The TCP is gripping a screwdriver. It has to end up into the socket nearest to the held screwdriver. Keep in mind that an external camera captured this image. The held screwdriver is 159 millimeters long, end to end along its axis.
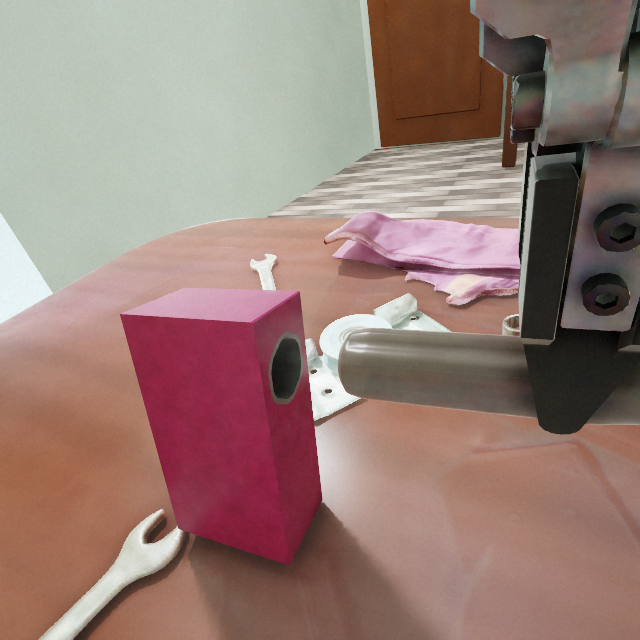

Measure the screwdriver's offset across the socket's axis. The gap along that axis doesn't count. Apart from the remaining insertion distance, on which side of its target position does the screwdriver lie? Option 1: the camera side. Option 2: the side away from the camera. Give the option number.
1
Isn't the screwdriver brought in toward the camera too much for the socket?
Yes
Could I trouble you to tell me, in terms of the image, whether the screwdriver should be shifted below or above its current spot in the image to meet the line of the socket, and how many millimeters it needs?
Below, 4.0 mm
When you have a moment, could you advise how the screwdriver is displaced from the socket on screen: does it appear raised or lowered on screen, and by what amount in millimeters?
Raised, 4.0 mm
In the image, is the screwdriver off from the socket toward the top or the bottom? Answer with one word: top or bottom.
top
